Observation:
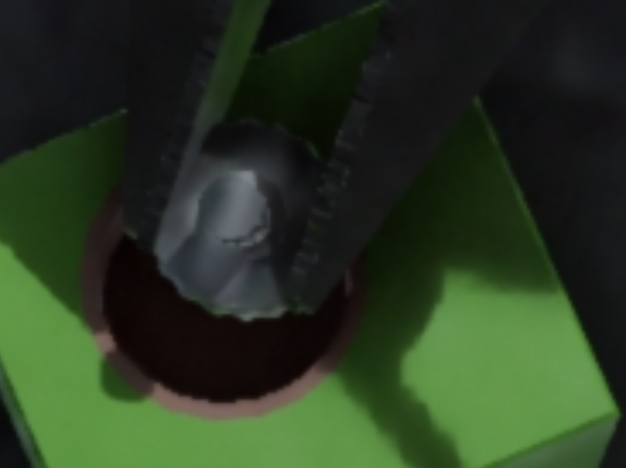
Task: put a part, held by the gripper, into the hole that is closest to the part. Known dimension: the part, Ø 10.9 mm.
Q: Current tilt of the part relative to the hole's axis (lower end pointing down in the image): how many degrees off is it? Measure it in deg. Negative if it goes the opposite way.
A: -7
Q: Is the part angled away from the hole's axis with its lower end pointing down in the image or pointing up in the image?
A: up
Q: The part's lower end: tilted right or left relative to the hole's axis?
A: right
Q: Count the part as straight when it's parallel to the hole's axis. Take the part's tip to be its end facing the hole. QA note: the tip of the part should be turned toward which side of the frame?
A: Left
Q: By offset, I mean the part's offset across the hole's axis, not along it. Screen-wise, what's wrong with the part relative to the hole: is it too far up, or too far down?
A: It's too far up on the screen.
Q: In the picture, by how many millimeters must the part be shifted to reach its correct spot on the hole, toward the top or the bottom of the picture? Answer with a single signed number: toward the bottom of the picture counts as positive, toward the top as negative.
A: +2.5 mm
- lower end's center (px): (252, 223)
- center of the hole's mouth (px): (223, 278)
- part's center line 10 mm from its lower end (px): (234, 211)
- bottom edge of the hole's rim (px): (223, 403)
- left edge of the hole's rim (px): (96, 277)
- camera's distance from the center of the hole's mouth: 30.0 cm
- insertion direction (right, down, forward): [-0.03, 0.11, 0.99]
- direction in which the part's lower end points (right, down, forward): [0.06, -0.01, 1.00]
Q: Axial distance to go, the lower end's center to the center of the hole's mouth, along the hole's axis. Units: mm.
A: Hard to tell from nearly end-on: roughly 0 to 29 mm. A look from the side would settle it.
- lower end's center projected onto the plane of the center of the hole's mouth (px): (252, 234)
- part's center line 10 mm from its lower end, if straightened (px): (252, 188)
